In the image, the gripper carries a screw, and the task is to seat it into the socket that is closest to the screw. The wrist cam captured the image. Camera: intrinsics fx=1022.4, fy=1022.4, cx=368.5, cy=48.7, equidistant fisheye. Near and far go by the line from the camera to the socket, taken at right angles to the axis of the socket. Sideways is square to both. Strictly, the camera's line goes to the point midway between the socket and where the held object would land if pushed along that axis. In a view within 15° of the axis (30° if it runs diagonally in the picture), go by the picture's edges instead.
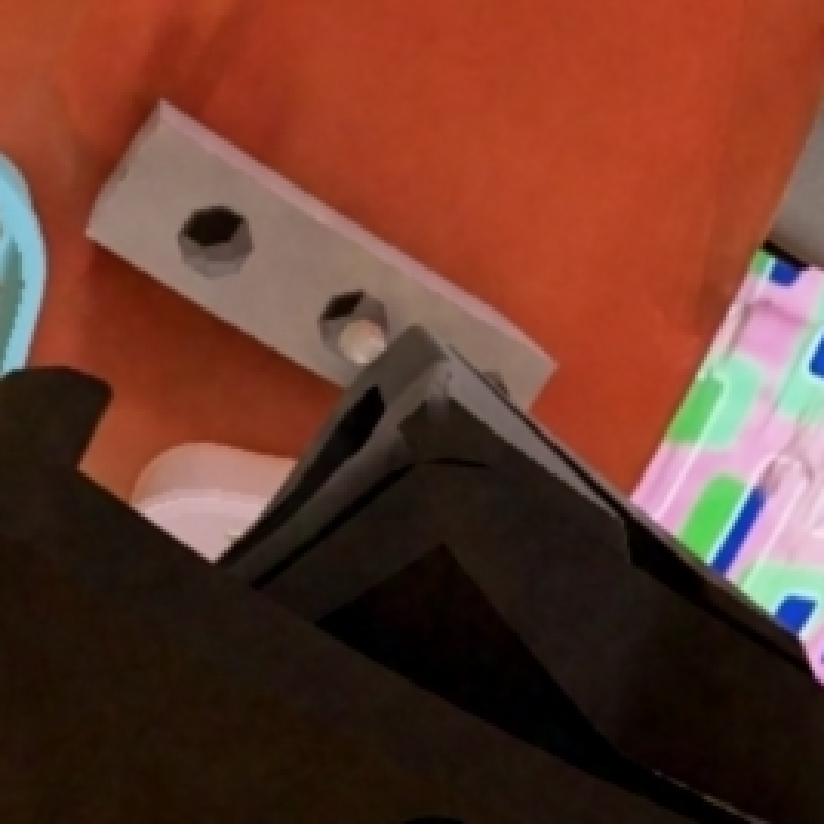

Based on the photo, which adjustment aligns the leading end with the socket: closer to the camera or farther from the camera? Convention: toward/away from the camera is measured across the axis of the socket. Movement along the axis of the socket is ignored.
farther
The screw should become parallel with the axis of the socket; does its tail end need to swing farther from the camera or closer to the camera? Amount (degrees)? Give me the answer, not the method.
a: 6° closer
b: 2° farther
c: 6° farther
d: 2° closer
c
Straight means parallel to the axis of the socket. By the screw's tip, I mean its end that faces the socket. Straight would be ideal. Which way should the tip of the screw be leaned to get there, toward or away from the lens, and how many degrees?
Toward the lens, 6°
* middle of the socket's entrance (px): (353, 325)
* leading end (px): (360, 339)
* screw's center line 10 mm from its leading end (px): (373, 351)
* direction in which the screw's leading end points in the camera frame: [-0.22, 0.08, 0.97]
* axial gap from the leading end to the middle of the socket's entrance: 14.6 mm
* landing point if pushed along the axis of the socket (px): (345, 315)
